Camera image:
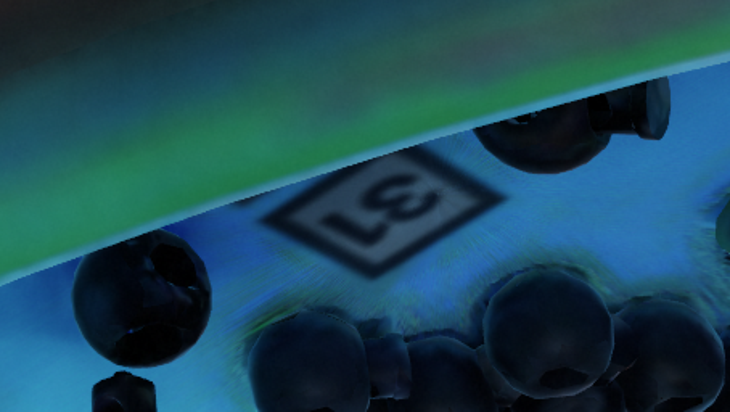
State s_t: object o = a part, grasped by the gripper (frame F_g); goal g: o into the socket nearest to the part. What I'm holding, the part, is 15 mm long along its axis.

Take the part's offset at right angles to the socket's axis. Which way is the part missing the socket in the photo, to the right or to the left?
It's missing it to the left.
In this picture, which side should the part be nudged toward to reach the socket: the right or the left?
It should be nudged toward the right.
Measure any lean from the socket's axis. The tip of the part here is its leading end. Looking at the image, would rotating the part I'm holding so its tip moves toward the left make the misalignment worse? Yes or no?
No
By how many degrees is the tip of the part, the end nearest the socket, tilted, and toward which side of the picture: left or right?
6° to the right
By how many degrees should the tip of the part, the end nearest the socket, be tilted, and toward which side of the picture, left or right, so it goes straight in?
6° to the left
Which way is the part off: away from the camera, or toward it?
away
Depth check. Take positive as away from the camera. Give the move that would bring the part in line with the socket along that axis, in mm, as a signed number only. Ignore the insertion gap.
-4.6
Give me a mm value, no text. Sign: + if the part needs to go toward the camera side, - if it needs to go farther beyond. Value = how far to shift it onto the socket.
4.6
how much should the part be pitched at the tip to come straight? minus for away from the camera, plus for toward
-3°
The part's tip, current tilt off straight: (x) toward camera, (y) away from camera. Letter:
x
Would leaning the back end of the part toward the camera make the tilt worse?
No
